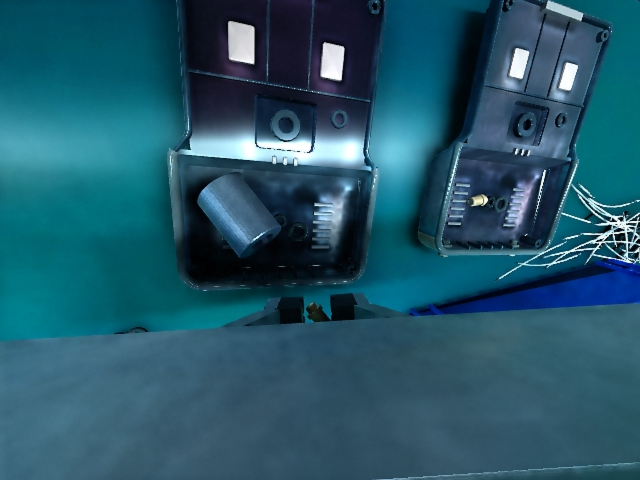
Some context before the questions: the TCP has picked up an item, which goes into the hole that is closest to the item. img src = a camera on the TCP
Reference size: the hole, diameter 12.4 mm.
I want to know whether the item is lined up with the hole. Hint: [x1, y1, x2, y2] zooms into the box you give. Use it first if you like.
[230, 220, 360, 350]
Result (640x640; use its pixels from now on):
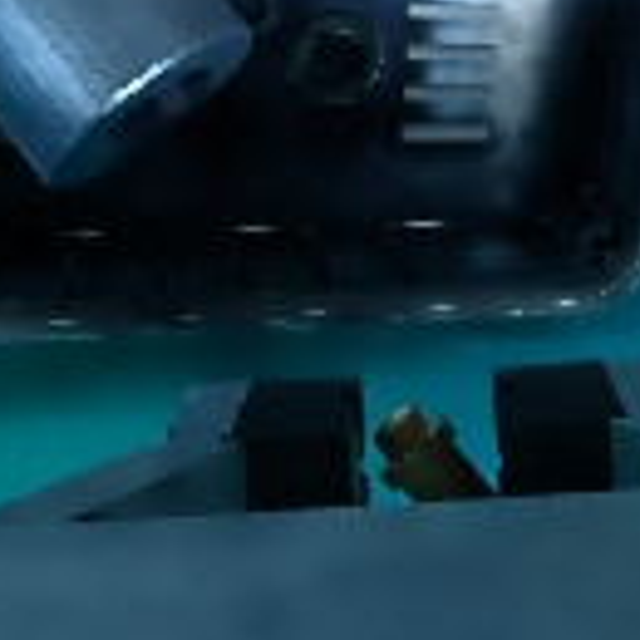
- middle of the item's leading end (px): (389, 419)
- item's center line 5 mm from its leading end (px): (425, 462)
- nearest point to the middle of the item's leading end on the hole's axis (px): (398, 419)
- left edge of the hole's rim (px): (96, 154)
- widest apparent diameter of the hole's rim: 142 px
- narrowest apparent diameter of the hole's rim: 29 px

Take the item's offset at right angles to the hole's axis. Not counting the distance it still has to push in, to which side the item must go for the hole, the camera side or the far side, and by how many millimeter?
To the camera side, 4.7 mm.

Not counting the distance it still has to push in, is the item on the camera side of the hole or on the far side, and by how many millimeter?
On the far side, 4.7 mm.

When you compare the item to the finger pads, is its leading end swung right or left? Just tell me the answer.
left
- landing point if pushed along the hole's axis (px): (156, 123)
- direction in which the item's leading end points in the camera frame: [-0.64, -0.77, 0.03]

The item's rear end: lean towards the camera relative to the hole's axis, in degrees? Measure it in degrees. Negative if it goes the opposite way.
-2
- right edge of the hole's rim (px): (211, 68)
